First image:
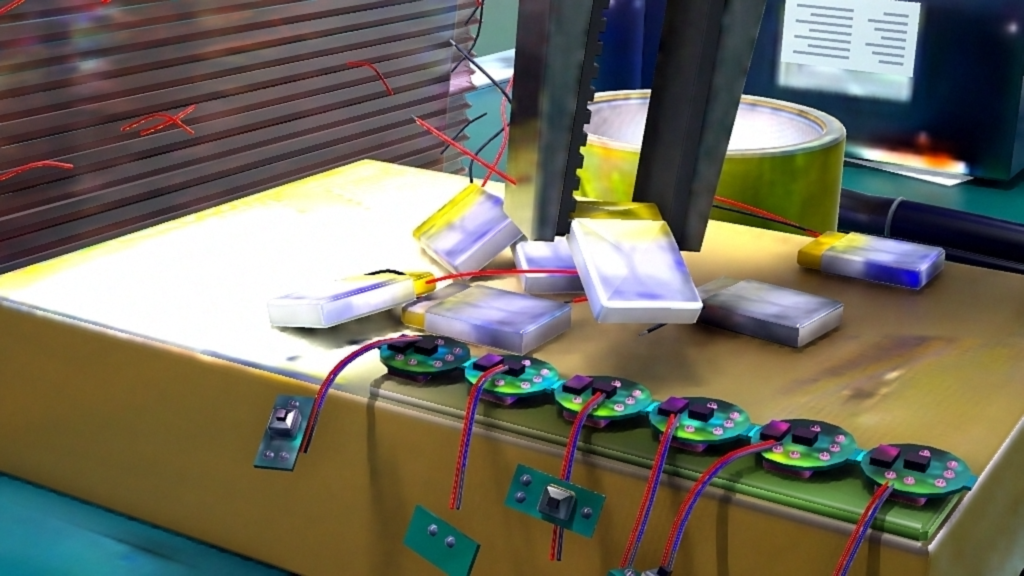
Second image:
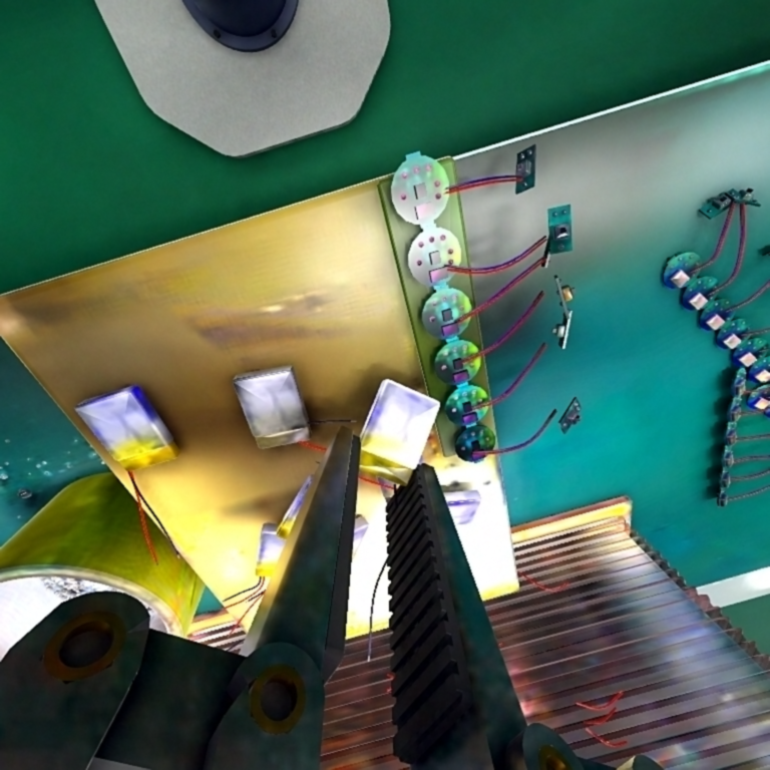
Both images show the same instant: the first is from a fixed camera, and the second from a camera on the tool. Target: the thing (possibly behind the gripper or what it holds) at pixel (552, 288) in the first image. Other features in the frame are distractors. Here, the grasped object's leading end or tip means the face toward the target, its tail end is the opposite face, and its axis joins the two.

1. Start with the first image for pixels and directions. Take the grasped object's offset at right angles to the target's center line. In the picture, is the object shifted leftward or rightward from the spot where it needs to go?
It's shifted leftward.

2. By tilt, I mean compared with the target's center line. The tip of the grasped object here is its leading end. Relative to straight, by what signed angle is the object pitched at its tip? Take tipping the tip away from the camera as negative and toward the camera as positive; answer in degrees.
-24.0°

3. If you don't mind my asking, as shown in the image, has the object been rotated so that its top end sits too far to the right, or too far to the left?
Its top end sits 13.2° too far to the right.

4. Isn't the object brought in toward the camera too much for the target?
Yes

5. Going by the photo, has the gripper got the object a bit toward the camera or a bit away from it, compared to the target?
A bit toward the camera, 27 mm.

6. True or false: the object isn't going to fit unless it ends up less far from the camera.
False
